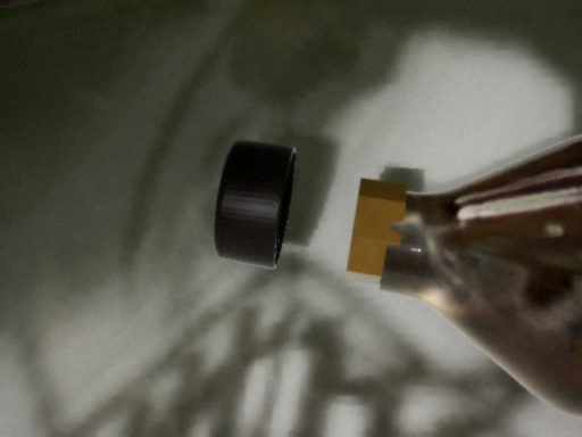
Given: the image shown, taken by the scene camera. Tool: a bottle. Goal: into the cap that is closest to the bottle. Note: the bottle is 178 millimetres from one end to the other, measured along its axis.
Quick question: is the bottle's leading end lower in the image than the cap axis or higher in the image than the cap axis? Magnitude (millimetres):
lower, 2 mm
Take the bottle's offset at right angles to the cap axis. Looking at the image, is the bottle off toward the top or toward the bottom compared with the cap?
It's off toward the bottom of the image.
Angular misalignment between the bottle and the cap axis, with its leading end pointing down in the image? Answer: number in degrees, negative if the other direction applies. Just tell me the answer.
1
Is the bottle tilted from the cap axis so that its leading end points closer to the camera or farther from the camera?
farther
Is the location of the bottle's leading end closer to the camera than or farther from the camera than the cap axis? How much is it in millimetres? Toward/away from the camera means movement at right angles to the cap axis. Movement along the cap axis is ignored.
Can't tell exactly from this view: probably between 8 mm closer and 5 mm farther. A closer look or another angle would help.
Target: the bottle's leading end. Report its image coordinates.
(352, 228)
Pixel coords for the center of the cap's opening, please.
(284, 208)
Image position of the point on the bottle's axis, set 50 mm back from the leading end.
(555, 259)
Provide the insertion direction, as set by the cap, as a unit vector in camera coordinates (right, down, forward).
[-0.98, -0.16, 0.08]
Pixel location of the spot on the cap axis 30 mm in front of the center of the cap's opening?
(403, 227)
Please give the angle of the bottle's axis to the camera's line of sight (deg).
89°
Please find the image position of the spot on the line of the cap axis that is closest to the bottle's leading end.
(353, 219)
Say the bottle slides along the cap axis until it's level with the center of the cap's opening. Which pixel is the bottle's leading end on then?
(283, 217)
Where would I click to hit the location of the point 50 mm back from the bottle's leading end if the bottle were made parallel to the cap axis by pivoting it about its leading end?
(552, 261)
